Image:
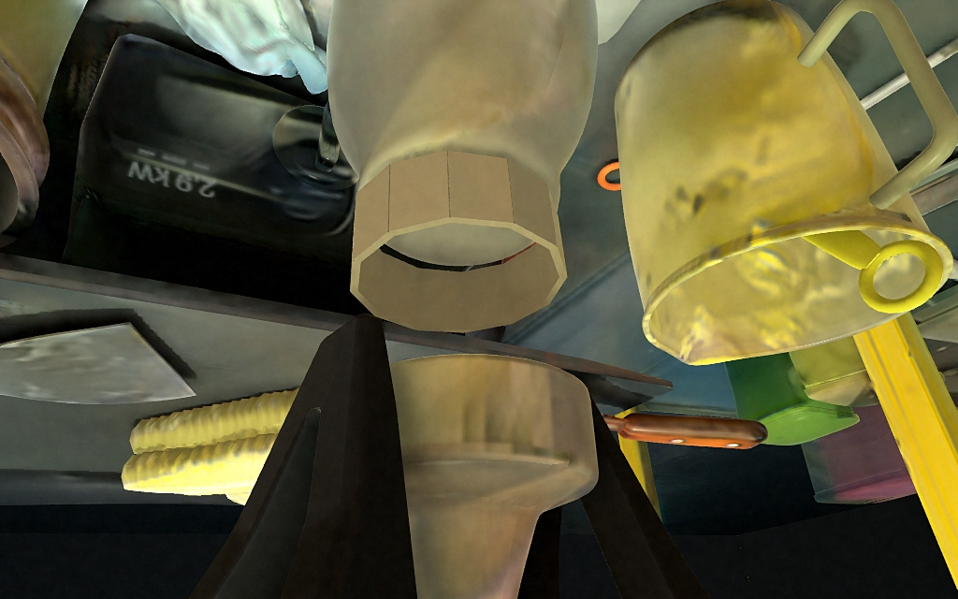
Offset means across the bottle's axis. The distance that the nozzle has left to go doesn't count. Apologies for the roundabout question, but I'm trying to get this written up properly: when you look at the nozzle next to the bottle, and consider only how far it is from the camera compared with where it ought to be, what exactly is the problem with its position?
It's too far from the camera
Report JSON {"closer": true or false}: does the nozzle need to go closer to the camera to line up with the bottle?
{"closer": true}
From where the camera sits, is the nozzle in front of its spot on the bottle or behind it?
behind
